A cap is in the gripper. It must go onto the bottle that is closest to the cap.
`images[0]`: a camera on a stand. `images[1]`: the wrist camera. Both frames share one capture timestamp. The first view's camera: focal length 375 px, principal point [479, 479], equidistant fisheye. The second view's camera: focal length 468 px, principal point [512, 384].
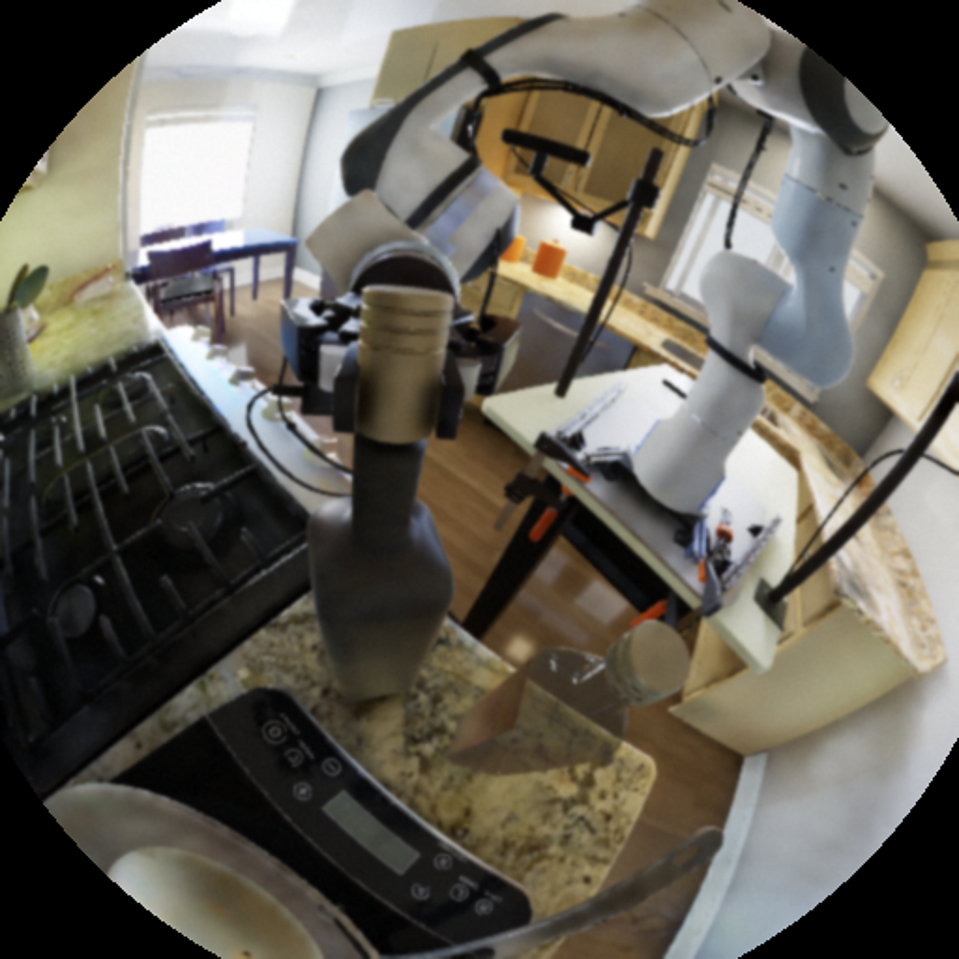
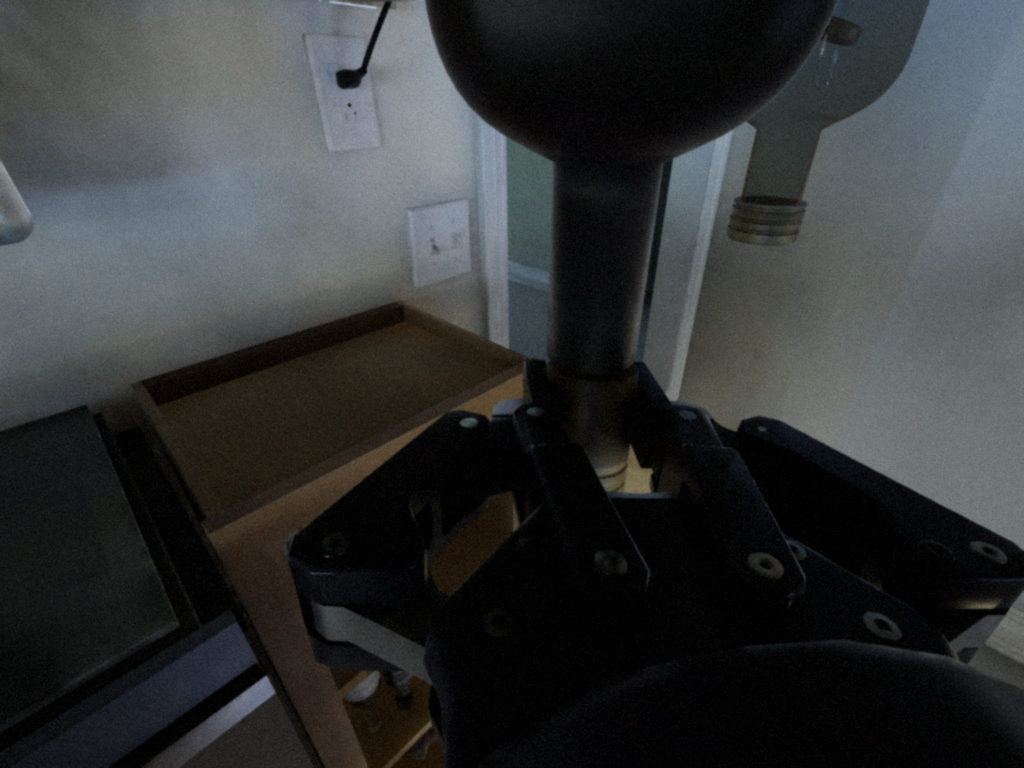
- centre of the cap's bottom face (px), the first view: [394, 425]
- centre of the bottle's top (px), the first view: [391, 435]
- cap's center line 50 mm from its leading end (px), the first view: [408, 293]
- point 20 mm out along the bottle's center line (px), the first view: [397, 391]
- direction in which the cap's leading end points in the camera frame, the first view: [-0.17, 0.83, 0.53]
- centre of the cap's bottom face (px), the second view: [592, 366]
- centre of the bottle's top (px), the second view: [590, 352]
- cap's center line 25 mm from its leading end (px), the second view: [585, 434]
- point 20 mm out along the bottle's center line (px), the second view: [586, 403]
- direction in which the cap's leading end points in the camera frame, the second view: [0.04, -0.94, -0.33]
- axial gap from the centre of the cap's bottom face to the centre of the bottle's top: 4.7 mm
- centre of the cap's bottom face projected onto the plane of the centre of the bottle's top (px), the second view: [593, 353]
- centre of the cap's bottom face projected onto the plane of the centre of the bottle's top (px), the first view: [393, 434]
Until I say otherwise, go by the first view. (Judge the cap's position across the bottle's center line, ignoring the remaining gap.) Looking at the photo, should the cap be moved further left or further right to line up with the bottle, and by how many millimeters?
Further left, 0.8 mm
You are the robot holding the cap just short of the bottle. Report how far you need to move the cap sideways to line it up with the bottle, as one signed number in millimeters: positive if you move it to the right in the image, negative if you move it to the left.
-0.8 mm
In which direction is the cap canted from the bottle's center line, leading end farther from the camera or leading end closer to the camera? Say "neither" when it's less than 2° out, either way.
closer
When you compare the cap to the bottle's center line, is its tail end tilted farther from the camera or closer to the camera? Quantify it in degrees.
farther, 11°
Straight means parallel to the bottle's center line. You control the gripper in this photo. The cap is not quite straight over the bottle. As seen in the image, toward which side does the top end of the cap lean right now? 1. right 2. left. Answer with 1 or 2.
2
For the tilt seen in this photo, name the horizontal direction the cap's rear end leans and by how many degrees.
Left, 4°
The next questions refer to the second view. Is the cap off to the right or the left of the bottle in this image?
The right
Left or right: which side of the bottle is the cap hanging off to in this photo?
right
